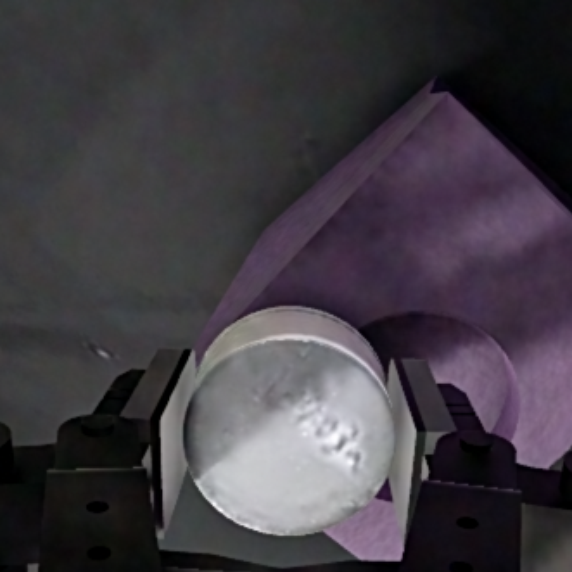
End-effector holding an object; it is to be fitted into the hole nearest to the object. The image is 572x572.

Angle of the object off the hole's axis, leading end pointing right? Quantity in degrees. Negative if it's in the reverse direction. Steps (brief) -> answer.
Leading end at (290, 401)
20 mm back along its center line: (290, 435)
If it were straight, that would be at (283, 442)
The difference has a component of 7.2 px right
At about 5.44 px/mm, that's 7.2 / 5.44 = 1.3 mm
Its tail end leans asin(1.3 / 20) = 4° that way, so its leading end points left
Answer: -4

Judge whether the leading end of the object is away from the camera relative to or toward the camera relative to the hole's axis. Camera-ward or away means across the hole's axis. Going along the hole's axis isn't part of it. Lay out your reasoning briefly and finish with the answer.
Leading end at (290, 401), hole at (416, 412)
Gap along the axis ≈ 3.6 mm
Pushed straight in, it lands at (291, 395)
Its miss has a component of 21.3 px toward the camera
Scale that way ≈ 4.32 px/mm
Offset = 21.3 / 4.32 = 4.9 mm
Answer: toward

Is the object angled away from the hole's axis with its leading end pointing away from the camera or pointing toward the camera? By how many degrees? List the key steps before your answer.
Leading end at (290, 401)
20 mm back along its center line: (290, 435)
If it were straight, that would be at (283, 442)
The difference has a component of 5.9 px toward the camera
At about 4.91 px/mm, that's 5.9 / 4.91 = 1.2 mm
Its tail end leans asin(1.2 / 20) = 3° that way, so its leading end points away from the camera
Answer: 3° away

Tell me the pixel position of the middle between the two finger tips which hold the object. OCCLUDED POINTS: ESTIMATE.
(289, 410)

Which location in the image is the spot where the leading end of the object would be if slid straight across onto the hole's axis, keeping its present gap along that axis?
(417, 418)
